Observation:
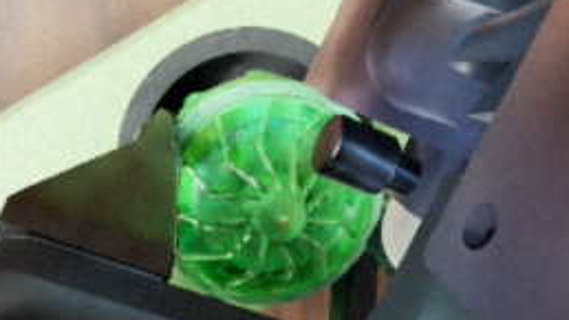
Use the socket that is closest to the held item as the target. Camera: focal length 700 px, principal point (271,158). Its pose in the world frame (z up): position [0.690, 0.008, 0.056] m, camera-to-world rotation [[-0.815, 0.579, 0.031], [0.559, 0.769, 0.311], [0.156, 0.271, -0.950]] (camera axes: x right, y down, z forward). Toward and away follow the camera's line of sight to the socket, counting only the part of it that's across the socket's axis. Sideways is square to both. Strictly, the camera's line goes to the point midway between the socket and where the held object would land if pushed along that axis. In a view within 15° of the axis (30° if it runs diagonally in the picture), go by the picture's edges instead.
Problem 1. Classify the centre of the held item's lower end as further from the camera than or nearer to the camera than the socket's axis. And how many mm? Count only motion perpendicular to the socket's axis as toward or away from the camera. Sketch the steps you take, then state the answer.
Leading end at (256,170), socket at (249,157)
Gap along the axis ≈ 2.1 mm
Pushed straight in, it lands at (254,168)
Its miss has a component of 11.5 px further from the camera
Scale that way ≈ 3.86 px/mm
Offset = 11.5 / 3.86 = 3.0 mm
So: 3.0 mm further
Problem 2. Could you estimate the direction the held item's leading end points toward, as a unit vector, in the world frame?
[0.02, -0.01, -1.00]
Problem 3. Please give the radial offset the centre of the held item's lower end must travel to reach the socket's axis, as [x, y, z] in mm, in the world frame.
[-0.4, -2.9, 0.0]
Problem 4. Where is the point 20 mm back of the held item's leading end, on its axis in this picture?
(270,196)
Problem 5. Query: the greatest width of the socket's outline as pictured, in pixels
212
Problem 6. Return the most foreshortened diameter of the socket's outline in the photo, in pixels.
202
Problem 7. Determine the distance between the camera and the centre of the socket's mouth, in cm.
17.3 cm
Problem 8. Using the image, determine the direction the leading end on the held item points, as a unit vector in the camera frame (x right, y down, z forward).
[-0.17, -0.27, 0.95]
